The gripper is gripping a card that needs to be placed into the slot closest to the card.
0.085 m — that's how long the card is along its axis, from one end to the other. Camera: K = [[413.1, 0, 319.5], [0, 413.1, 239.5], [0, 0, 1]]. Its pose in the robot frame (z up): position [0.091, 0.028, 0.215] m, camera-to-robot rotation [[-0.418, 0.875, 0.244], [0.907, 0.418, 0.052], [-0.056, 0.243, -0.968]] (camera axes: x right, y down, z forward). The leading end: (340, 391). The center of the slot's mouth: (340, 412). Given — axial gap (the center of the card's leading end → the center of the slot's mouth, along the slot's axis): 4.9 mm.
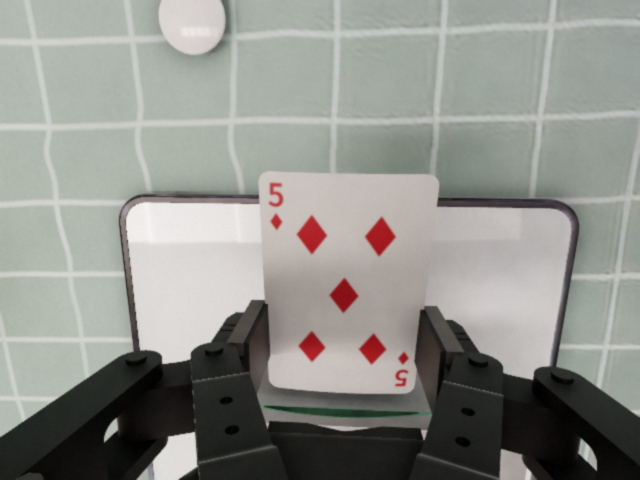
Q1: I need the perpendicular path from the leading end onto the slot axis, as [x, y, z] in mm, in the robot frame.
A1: [0.0, 0.0, 6.4]
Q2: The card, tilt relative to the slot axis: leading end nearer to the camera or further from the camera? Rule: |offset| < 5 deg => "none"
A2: Further
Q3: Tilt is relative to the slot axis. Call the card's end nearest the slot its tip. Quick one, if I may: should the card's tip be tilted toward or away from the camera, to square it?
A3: Toward
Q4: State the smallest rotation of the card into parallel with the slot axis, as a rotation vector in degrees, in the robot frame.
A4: [4, -8, 0]
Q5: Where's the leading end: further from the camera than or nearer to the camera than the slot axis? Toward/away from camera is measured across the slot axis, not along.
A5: Further
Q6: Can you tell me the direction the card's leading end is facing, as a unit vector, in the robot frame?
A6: [0.90, 0.40, -0.15]
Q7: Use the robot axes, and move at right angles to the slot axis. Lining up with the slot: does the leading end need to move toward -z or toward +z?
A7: +z
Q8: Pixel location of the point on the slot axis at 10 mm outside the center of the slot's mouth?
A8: (341, 389)
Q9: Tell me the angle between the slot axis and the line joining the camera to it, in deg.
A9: 53
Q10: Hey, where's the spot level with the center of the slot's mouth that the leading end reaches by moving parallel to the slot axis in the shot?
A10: (340, 402)
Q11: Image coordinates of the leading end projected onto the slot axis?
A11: (340, 401)
